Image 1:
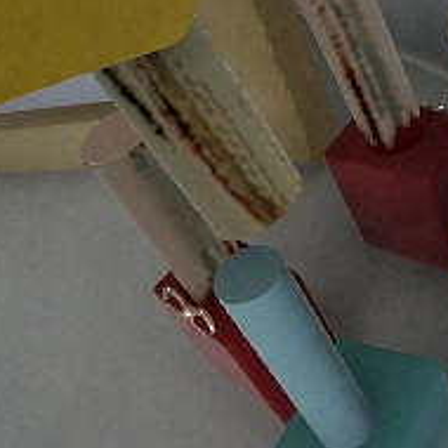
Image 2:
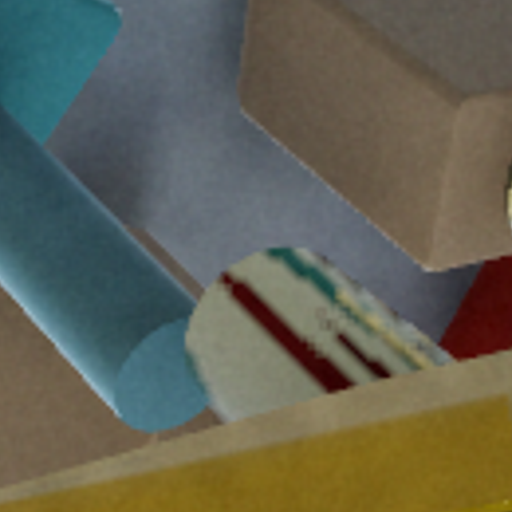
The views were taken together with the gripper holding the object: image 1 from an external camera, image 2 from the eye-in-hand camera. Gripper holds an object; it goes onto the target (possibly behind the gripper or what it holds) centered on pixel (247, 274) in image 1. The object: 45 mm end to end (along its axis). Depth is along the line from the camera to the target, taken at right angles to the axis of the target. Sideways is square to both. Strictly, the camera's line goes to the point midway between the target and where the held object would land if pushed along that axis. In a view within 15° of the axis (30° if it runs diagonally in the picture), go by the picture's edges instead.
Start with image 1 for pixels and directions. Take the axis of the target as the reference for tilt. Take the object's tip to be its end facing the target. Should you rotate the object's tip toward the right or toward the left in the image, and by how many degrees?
Toward the left, 4°

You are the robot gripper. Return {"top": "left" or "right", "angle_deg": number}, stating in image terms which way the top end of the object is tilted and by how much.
{"top": "left", "angle_deg": 4}

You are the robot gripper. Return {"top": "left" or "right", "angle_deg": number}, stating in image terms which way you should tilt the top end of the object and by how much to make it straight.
{"top": "right", "angle_deg": 4}

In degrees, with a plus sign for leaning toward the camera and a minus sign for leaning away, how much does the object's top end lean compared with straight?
-12°

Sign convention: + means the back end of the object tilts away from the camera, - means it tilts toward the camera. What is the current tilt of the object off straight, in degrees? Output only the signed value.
+12

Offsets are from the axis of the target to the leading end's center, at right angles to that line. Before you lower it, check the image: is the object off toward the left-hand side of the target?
No

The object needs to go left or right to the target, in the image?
Left

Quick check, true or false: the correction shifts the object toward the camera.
True
